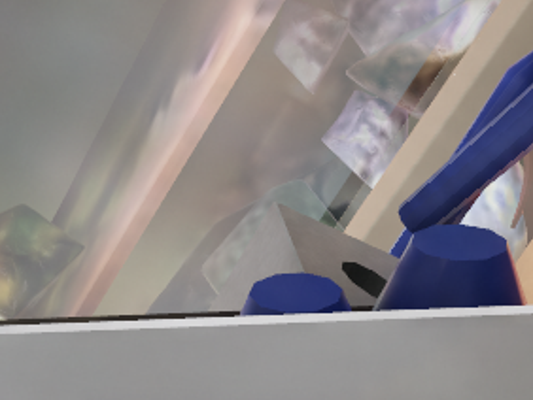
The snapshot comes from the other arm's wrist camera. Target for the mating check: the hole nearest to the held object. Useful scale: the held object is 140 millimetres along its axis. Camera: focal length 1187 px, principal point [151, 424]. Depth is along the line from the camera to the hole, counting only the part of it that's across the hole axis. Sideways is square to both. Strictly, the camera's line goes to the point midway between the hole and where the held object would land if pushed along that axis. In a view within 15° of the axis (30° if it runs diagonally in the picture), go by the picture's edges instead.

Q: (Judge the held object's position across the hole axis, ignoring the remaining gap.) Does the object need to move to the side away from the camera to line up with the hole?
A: No
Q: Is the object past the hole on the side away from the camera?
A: Yes
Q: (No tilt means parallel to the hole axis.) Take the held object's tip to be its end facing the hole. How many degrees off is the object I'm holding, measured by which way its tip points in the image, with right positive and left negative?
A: -13°
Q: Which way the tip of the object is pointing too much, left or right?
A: It points too much to the left.
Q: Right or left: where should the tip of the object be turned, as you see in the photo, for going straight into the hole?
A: right
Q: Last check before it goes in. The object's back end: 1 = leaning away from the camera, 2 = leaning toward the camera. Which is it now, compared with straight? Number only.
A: 2
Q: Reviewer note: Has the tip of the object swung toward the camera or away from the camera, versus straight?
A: The tip has swung 18° away from the camera.
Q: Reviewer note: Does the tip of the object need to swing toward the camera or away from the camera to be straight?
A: The tip needs to swing 18° toward the camera.
